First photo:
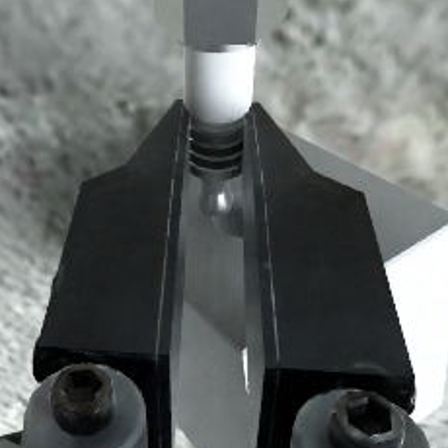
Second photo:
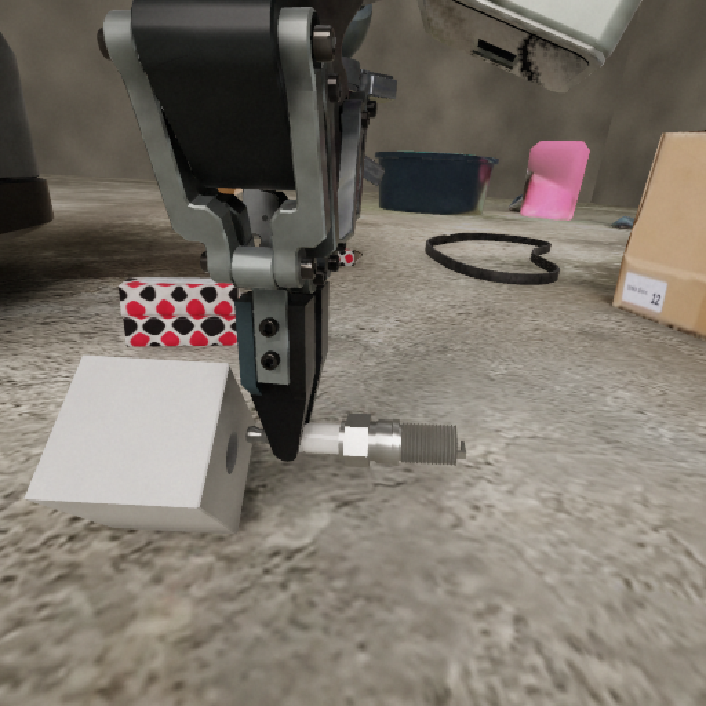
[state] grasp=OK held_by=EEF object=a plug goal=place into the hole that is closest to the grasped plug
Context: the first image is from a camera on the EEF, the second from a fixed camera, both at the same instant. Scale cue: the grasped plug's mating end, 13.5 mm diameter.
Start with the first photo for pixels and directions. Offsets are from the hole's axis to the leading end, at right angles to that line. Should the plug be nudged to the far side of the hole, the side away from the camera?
Yes
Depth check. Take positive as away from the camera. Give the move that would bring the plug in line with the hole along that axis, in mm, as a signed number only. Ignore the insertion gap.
+3
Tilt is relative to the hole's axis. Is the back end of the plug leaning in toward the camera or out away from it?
toward
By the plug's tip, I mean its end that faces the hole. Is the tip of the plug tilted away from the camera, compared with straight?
Yes
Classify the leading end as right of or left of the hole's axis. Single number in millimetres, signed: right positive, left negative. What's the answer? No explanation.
-7
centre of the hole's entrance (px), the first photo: (253, 211)
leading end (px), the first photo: (214, 205)
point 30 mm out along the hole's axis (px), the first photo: (239, 60)
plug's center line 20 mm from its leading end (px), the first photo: (217, 111)
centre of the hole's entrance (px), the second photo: (232, 452)
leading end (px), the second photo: (248, 434)
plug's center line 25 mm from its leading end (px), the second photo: (316, 438)
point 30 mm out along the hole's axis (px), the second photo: (317, 456)
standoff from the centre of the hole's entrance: 4 mm
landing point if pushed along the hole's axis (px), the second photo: (236, 433)
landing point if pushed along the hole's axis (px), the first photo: (217, 225)
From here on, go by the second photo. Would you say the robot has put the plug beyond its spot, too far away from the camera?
Yes
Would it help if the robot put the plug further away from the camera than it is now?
No
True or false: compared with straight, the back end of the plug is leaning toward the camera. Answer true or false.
true
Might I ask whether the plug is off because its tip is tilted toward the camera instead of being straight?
No
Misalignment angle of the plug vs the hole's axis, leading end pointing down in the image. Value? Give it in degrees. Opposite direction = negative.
0
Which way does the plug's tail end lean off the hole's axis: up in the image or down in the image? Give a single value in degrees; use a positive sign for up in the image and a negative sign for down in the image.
0
